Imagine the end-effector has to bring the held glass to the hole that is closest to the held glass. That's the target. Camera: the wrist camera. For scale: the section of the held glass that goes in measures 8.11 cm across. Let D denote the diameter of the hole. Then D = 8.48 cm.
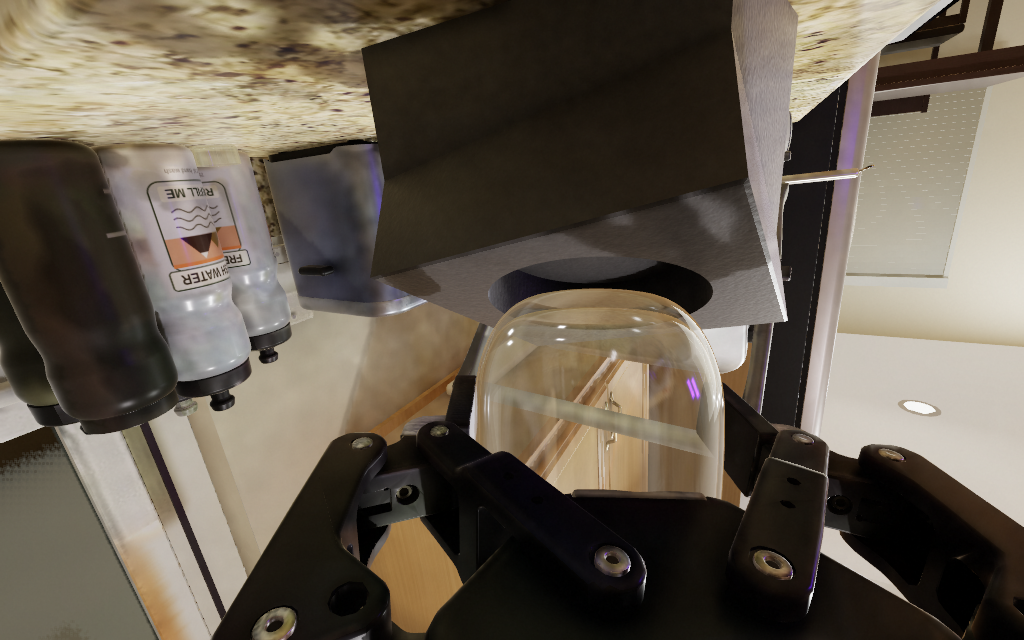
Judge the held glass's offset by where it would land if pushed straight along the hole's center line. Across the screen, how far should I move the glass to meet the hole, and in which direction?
1 mm to the right
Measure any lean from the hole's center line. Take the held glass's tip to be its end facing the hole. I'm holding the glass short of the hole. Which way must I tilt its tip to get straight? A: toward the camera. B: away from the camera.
B
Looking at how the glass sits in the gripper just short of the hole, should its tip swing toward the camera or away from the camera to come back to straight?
Its tip should swing 8° away from the camera.
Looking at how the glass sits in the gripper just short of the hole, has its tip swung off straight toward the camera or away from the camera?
Its tip has swung 8° toward the camera.
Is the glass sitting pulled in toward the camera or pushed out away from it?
Pulled in toward the camera, 13 mm.
